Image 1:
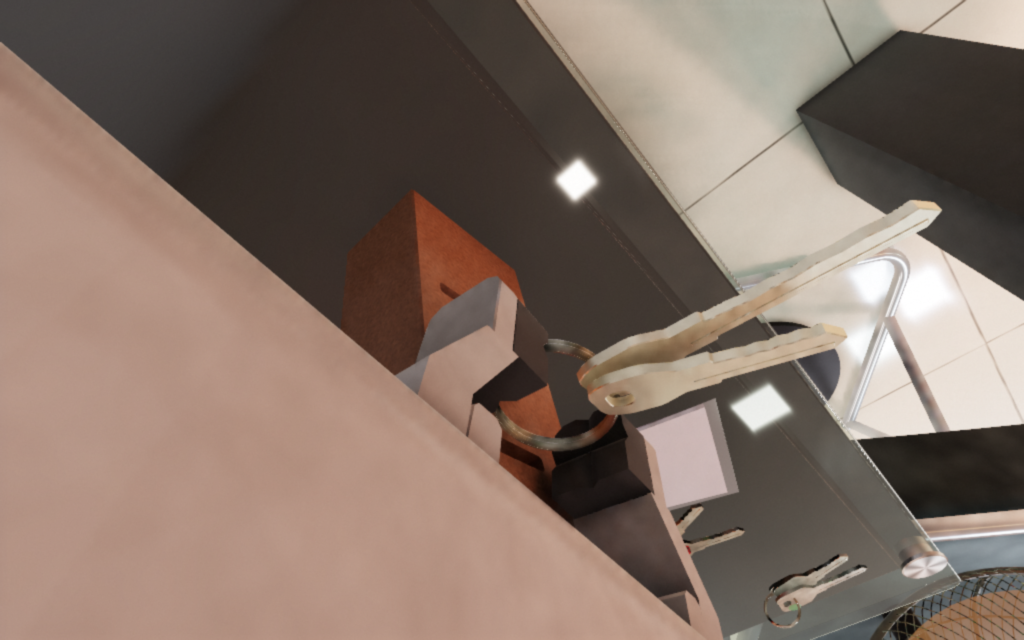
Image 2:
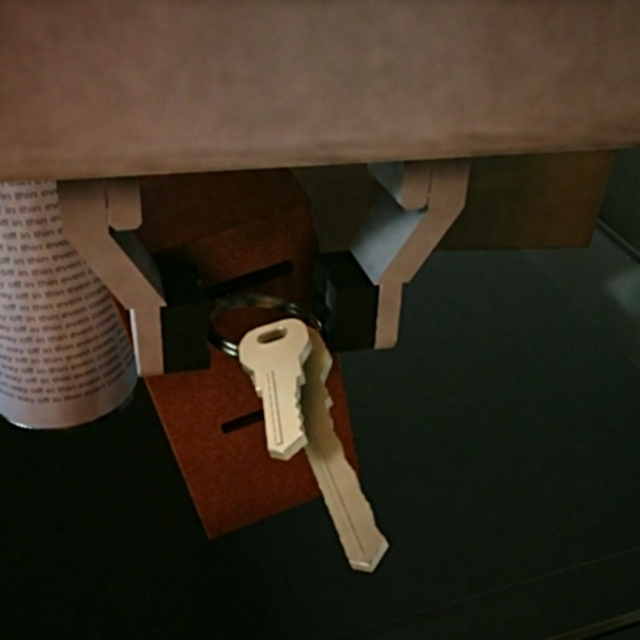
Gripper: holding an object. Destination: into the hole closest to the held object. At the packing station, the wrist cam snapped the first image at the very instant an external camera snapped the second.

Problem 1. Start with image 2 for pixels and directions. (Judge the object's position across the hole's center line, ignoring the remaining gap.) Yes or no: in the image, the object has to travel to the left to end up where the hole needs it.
Yes

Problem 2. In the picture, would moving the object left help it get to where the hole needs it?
Yes

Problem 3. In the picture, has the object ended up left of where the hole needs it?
No

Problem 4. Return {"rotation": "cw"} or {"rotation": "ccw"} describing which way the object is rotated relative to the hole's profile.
{"rotation": "cw"}

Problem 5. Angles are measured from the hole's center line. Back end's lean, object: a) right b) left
b

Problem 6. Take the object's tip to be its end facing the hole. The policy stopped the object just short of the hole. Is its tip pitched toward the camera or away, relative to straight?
Its tip is pitched away from the camera.

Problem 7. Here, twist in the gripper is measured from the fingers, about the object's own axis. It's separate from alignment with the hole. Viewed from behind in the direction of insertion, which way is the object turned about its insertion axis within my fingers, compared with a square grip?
Clockwise

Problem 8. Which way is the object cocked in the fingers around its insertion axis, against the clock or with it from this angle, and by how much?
With the clock, 9°

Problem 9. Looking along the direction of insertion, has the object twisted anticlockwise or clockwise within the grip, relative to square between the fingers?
clockwise

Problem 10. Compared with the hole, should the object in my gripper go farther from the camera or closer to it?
It should go closer to the camera.

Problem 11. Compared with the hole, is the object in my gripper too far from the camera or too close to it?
It's too far from the camera.
